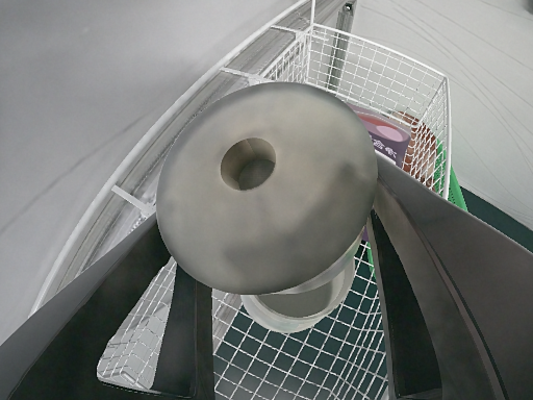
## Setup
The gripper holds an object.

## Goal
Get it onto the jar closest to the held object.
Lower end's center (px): (287, 216)
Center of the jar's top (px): (301, 263)
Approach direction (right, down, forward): [0.02, 0.44, 0.90]
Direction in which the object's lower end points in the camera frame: [0.30, 0.35, 0.89]
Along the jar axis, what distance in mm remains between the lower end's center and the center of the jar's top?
Unclear when looking along the axis: roughly 19 to 31 mm. A look from the side would settle it.
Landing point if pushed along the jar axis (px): (284, 239)
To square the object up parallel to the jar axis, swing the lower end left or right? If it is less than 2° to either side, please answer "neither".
Left
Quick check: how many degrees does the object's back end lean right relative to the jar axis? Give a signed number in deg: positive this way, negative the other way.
-13.9
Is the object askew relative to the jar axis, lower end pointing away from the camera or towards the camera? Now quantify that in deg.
Away, 9.7°
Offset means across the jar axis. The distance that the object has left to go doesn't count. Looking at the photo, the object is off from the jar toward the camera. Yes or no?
No
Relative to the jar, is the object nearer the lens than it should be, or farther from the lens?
Farther
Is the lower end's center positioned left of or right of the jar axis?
Left
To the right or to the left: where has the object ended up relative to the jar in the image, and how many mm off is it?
To the left, 10 mm
